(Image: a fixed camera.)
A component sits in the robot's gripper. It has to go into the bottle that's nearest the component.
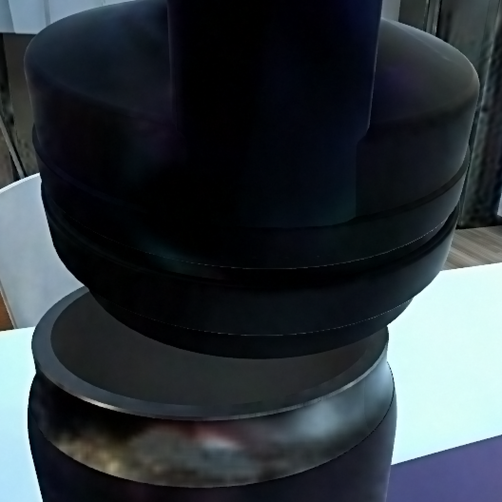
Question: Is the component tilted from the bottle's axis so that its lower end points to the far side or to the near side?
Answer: Far side

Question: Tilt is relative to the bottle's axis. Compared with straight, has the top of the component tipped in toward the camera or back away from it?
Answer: It has tipped 13 degrees in toward the camera.

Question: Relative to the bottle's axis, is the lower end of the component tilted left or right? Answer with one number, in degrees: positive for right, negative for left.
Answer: 0

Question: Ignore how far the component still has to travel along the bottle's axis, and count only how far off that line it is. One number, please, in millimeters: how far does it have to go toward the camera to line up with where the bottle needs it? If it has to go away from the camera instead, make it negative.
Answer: -2.5 mm
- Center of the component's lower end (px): (255, 246)
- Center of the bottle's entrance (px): (216, 318)
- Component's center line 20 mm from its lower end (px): (257, 153)
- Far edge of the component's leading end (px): (250, 173)
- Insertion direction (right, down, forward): [-0.04, 0.87, 0.49]
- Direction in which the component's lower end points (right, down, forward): [-0.07, 0.74, 0.67]
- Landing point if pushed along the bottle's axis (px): (255, 322)
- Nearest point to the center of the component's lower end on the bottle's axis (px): (213, 242)
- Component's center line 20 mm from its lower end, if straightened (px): (255, 146)
